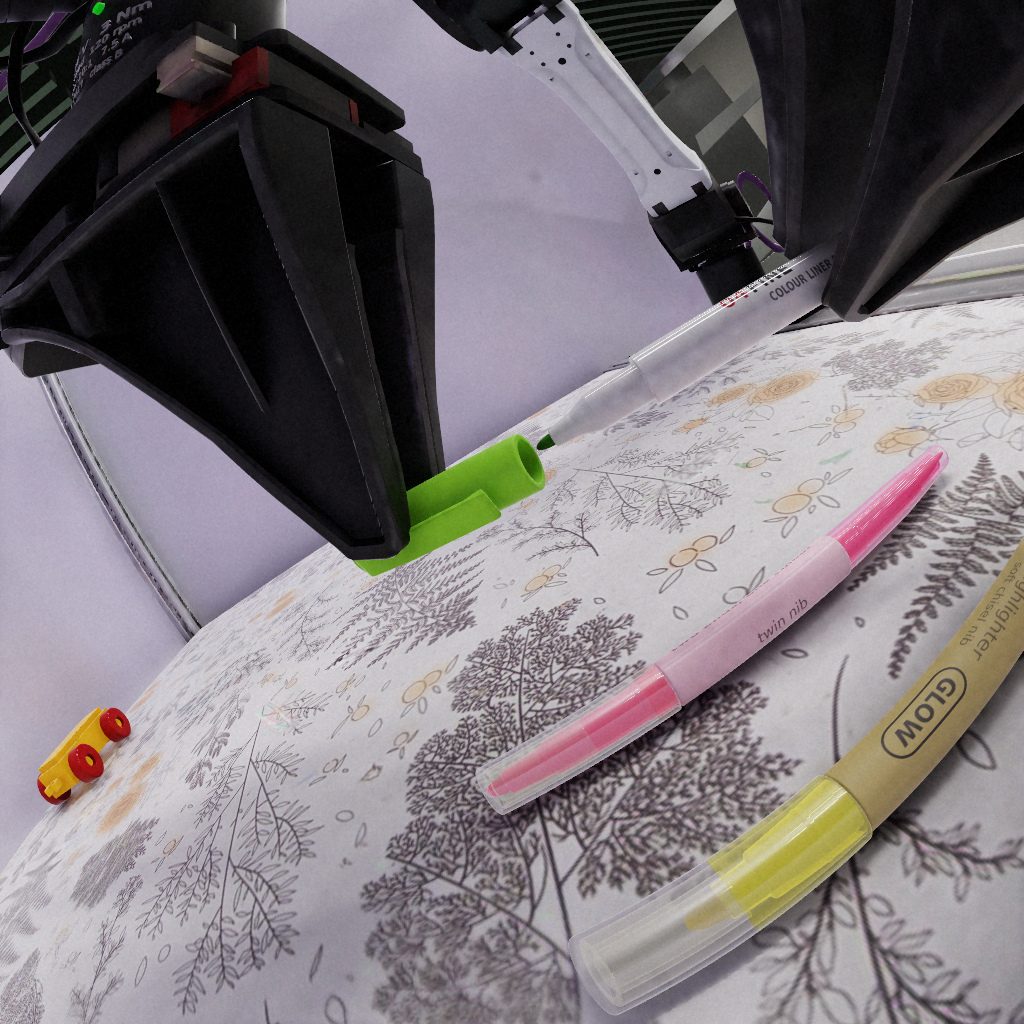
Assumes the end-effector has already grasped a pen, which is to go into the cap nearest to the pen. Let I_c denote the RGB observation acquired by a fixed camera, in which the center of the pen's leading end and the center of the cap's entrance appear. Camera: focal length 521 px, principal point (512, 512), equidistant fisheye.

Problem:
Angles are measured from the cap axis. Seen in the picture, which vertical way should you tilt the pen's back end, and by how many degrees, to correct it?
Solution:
Down, 6°
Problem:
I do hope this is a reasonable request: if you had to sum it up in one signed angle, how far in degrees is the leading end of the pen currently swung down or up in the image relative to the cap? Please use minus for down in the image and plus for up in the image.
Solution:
-6°
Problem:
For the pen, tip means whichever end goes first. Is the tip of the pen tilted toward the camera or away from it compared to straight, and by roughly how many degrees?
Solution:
Toward the camera, 9°
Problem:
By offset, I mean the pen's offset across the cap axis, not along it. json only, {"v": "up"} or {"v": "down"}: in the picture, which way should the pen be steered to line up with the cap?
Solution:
{"v": "down"}
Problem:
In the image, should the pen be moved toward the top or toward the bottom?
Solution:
Bottom
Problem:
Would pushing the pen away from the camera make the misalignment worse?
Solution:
Yes
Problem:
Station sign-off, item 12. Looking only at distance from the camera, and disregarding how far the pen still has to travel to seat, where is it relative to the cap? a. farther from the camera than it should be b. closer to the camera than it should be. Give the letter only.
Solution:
a
